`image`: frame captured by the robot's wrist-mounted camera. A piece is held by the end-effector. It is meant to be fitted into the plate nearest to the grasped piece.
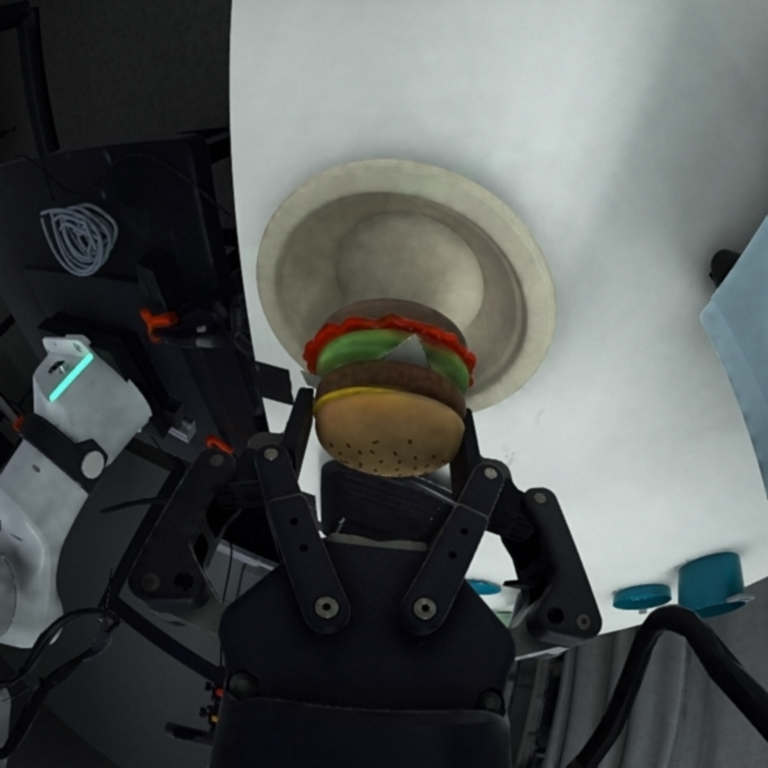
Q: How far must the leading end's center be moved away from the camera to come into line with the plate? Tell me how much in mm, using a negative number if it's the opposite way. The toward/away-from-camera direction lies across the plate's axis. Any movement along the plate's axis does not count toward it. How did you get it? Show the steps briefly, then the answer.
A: Leading end at [392, 345], plate at [396, 317]
Gap along the axis ≈ 11.5 mm
Pushed straight in, it lands at [397, 331]
Its miss has a component of 11.8 px away from the camera
Scale that way ≈ 1.49 px/mm
Offset = 11.8 / 1.49 = 7.9 mm
Answer: -7.9
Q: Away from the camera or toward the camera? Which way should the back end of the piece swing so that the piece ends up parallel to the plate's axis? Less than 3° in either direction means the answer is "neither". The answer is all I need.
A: toward
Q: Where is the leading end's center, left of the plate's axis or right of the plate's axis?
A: right
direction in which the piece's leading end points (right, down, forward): [0.10, -0.86, 0.50]
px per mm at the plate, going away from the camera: 1.5
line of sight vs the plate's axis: 39°
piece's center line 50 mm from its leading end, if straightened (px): [360, 422]
